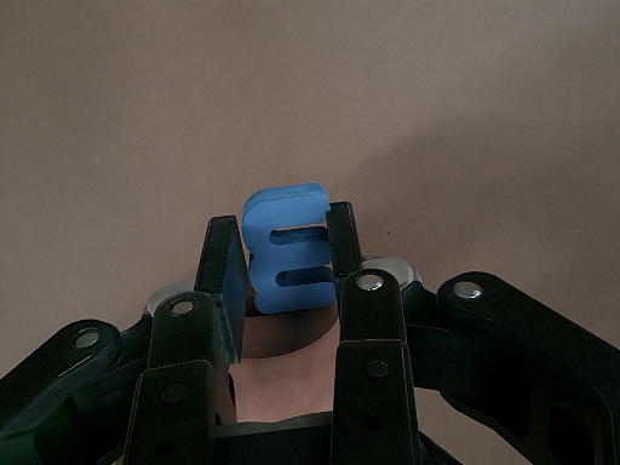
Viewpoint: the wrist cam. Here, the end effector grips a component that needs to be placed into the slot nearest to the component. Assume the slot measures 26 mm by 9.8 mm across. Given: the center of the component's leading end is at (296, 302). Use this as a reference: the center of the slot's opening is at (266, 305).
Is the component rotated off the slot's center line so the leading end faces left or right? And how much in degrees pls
0°
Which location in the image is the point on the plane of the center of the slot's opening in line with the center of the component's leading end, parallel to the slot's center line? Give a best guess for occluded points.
(297, 304)
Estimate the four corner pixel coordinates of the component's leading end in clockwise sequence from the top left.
(260, 298), (331, 290), (334, 307), (260, 315)
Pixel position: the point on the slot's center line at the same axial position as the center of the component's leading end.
(266, 303)
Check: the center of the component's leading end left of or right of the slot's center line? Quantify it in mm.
9 mm right
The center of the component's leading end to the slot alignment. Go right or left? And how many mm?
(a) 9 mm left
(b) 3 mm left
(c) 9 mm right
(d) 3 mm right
a
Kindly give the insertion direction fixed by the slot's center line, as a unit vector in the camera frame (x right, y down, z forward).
[0.09, 0.86, 0.51]
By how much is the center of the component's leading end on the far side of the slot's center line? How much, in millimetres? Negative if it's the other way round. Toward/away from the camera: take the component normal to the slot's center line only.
-2
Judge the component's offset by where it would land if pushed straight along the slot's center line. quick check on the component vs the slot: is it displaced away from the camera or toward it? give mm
toward the camera, 2 mm
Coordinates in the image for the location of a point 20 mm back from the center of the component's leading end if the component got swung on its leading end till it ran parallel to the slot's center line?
(289, 245)
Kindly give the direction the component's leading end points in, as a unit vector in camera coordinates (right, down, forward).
[0.09, 0.86, 0.51]
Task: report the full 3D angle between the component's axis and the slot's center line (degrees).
0
